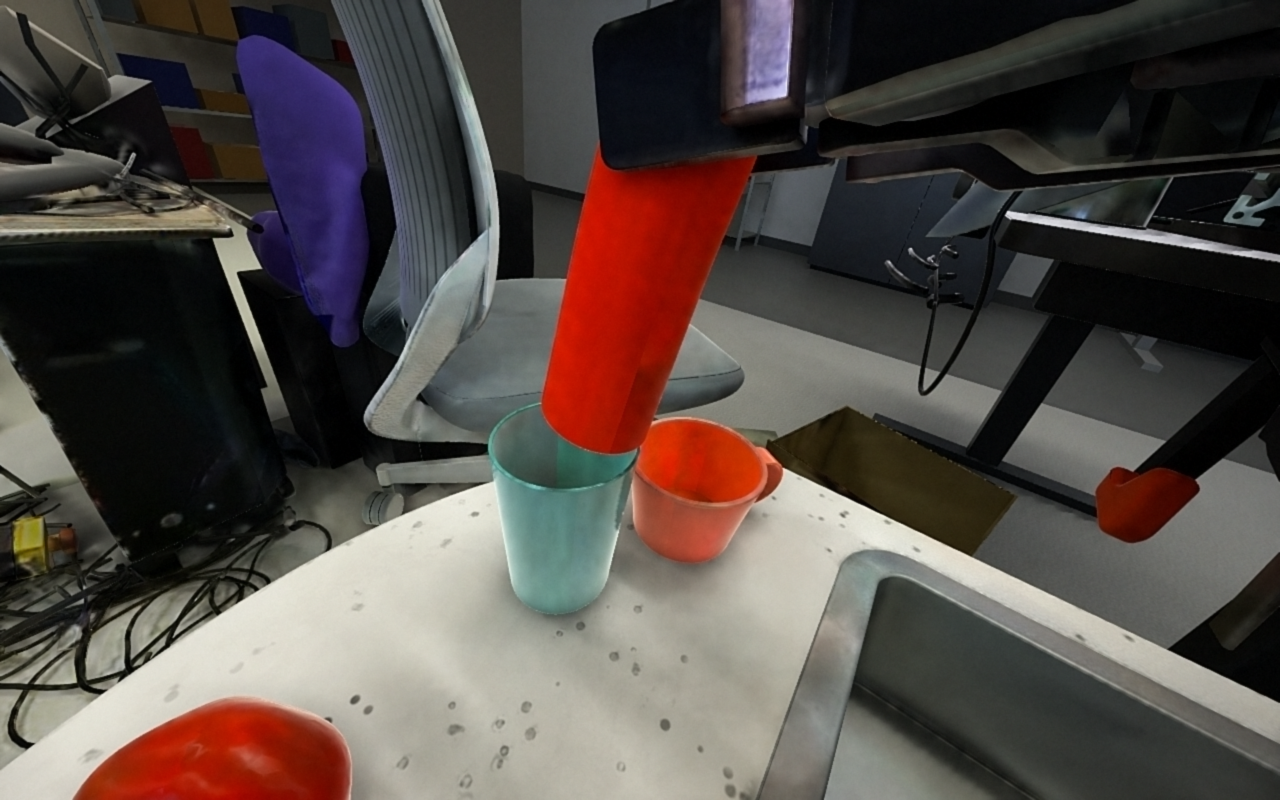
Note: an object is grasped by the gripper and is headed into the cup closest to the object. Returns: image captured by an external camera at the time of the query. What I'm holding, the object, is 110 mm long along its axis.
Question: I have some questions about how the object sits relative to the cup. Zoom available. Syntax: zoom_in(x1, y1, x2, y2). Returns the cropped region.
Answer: zoom_in(210, 90, 780, 660)
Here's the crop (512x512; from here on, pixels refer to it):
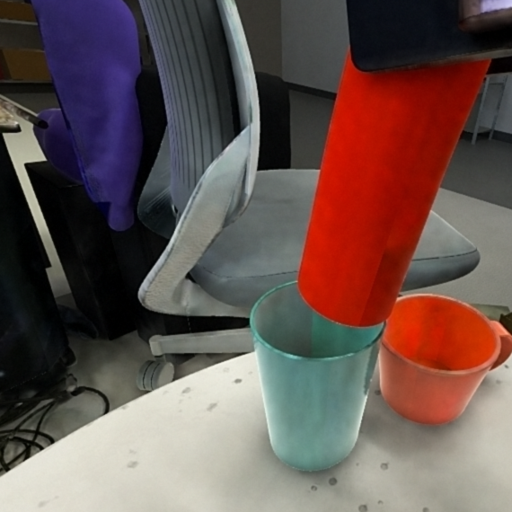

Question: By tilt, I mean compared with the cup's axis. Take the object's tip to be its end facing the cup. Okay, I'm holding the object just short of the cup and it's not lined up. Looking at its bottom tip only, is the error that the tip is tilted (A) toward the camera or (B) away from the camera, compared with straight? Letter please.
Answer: B

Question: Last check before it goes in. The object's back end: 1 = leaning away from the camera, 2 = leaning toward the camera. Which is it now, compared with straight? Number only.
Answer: 2

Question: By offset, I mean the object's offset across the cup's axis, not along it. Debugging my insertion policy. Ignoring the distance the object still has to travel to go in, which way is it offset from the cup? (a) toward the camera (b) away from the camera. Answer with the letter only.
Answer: a

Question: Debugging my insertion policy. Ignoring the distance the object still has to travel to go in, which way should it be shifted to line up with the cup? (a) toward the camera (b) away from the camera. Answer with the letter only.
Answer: b
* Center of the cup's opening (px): (320, 313)
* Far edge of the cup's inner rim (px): (324, 279)
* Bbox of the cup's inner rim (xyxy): [253, 279, 383, 358]
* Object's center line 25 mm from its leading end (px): (370, 232)
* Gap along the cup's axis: 9.9 mm
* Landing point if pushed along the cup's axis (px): (343, 317)
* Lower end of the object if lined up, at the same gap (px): (321, 290)
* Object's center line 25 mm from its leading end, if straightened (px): (350, 227)
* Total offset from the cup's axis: 8.3 mm
